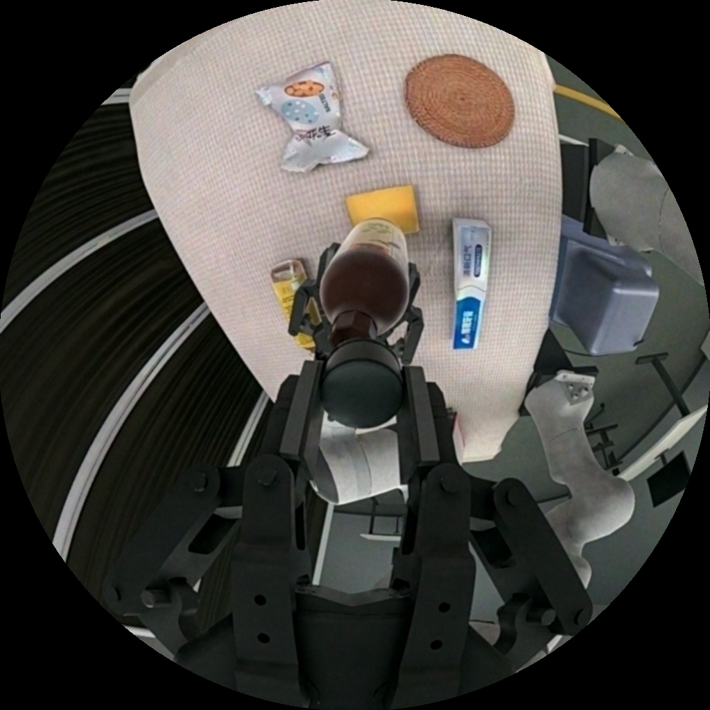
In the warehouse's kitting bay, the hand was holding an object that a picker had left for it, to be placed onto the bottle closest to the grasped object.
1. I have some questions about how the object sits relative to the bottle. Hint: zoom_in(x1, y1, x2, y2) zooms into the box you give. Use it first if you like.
zoom_in(290, 250, 510, 470)
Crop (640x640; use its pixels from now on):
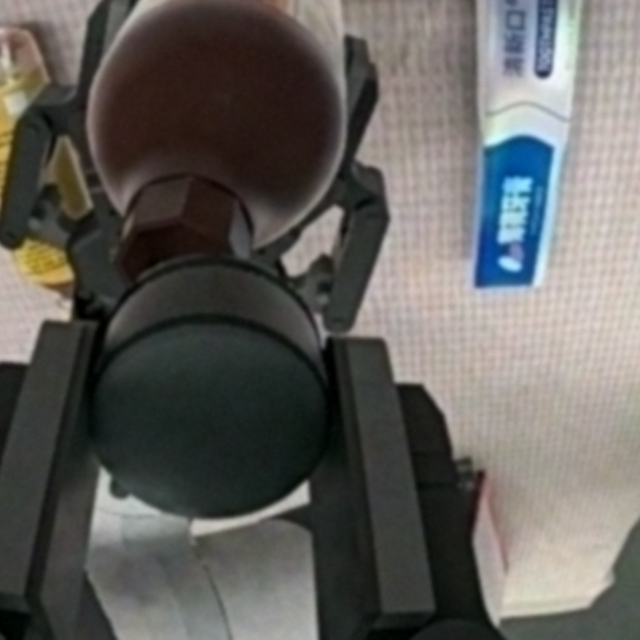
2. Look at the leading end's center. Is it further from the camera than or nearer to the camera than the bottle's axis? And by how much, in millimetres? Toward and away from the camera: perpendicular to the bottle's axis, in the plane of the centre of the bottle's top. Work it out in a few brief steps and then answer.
Leading end at (211, 356), bottle at (177, 270)
Gap along the axis ≈ 29.8 mm
Pushed straight on, it lands at (232, 224)
Its miss has a component of 55.8 px nearer to the camera
Scale that way ≈ 4.54 px/mm
Offset = 55.8 / 4.54 = 12.3 mm
Answer: 12.3 mm nearer
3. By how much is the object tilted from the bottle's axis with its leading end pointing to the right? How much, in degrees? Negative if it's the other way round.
-2
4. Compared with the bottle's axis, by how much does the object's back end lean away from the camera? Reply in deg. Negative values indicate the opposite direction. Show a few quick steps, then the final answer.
If it were straight, the object would be seen about 48° from end-on
It's seen about 30° from end-on
Its back end leans 48 - 30 = 18° nearer to the camera, so its leading end points further from the camera
Answer: -18
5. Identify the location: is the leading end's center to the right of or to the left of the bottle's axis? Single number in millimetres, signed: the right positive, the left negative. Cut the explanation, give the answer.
7.7
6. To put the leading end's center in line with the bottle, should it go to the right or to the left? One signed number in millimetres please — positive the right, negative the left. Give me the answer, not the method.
-7.7
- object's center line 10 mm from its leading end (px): (210, 396)
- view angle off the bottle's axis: 41°
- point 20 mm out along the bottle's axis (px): (158, 352)
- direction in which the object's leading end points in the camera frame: [0.05, -0.43, 0.90]
